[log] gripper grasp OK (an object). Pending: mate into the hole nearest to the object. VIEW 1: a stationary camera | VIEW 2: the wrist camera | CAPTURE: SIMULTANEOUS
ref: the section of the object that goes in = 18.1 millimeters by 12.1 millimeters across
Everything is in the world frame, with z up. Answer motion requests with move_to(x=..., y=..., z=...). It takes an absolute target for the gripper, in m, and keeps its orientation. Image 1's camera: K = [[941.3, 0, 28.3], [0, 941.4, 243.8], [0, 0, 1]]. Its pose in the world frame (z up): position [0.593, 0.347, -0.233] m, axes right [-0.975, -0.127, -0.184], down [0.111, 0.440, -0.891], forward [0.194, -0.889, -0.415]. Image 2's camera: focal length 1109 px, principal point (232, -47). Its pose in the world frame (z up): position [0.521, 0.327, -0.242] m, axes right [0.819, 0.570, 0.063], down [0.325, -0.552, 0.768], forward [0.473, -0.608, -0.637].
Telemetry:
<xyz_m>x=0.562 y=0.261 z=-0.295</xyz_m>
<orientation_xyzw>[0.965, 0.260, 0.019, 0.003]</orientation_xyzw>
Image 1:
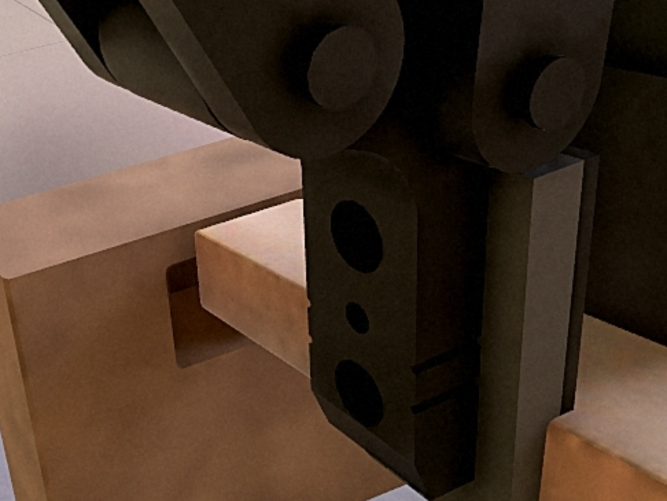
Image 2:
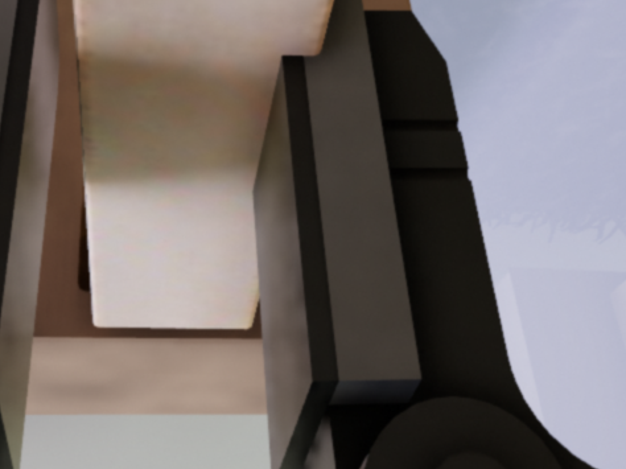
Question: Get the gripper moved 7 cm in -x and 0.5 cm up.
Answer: move_to(x=0.492, y=0.261, z=-0.290)

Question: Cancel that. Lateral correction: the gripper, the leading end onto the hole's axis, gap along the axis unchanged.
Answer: move_to(x=0.563, y=0.261, z=-0.303)
